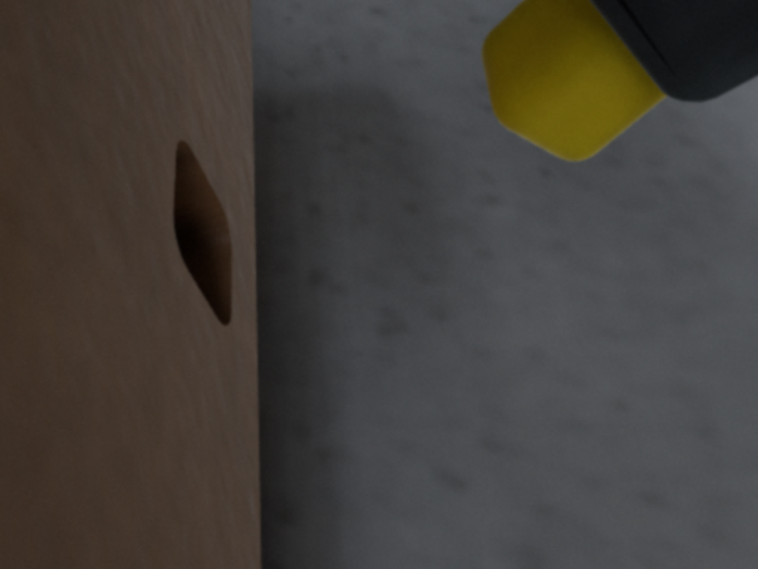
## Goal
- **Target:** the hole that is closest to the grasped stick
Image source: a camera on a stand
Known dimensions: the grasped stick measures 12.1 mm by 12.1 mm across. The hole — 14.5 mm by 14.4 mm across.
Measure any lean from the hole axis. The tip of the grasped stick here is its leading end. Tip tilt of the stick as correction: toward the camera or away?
As correction, the tip should be tilted 28° toward the camera.
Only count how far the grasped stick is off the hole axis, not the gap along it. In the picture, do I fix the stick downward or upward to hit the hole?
Fix it downward in the picture.
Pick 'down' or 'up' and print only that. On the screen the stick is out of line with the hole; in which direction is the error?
up
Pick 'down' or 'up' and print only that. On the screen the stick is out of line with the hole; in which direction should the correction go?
down
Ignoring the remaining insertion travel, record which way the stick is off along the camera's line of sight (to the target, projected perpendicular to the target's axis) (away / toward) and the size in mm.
Away, 3 mm
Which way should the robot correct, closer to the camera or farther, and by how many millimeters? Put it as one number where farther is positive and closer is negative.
-3 mm
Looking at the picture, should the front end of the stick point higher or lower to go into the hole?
higher
